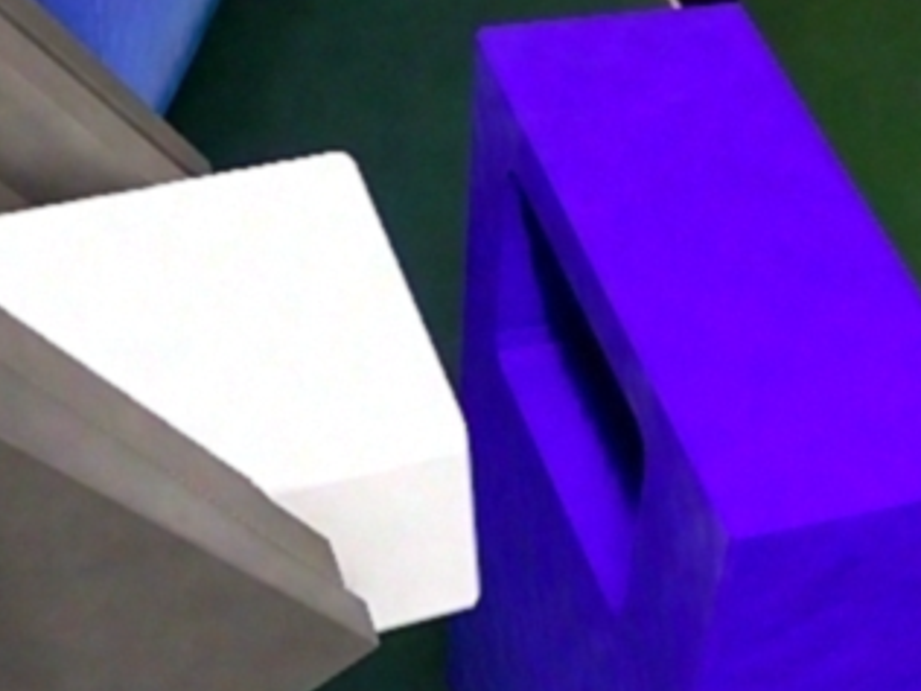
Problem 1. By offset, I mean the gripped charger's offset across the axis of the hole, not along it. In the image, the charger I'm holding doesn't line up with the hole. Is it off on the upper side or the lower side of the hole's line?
upper
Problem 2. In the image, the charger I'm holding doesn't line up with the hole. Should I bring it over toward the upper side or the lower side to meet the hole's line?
lower
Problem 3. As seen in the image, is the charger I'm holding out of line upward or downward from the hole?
upward
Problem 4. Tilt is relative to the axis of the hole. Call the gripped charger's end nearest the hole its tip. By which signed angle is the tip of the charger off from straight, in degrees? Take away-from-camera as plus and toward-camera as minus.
-4°
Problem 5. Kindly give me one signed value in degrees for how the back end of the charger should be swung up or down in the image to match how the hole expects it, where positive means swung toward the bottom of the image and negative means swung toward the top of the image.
-3°
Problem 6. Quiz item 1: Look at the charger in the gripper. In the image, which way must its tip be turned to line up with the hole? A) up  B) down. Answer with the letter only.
B
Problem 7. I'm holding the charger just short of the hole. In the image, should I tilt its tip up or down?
Down
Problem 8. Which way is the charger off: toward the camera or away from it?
Toward the camera, 2.5 mm.
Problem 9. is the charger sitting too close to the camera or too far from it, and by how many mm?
too close to the camera, 2.5 mm
